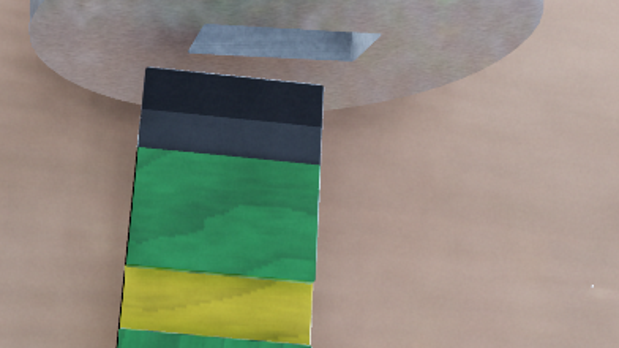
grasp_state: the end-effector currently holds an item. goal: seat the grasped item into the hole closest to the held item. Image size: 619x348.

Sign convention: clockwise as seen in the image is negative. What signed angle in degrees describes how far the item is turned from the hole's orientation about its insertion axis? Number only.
8

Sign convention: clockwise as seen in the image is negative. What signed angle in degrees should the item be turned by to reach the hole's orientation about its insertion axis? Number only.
-8

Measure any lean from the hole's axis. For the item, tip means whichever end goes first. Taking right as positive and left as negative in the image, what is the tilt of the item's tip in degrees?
6°

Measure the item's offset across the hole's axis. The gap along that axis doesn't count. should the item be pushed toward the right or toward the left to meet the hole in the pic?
toward the right

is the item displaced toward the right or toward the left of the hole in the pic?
toward the left
